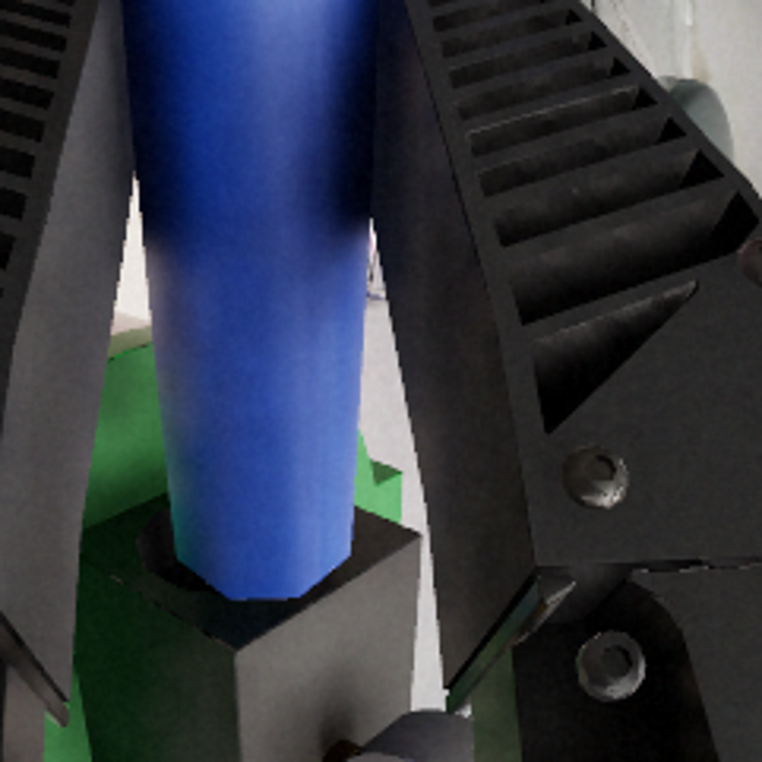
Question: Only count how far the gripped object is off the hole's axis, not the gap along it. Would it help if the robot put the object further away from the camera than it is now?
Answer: Yes
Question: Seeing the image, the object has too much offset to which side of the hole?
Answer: The right
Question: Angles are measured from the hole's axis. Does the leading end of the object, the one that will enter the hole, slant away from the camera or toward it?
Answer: away
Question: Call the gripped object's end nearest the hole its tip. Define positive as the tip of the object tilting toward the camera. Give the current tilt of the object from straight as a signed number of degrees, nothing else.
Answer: -16
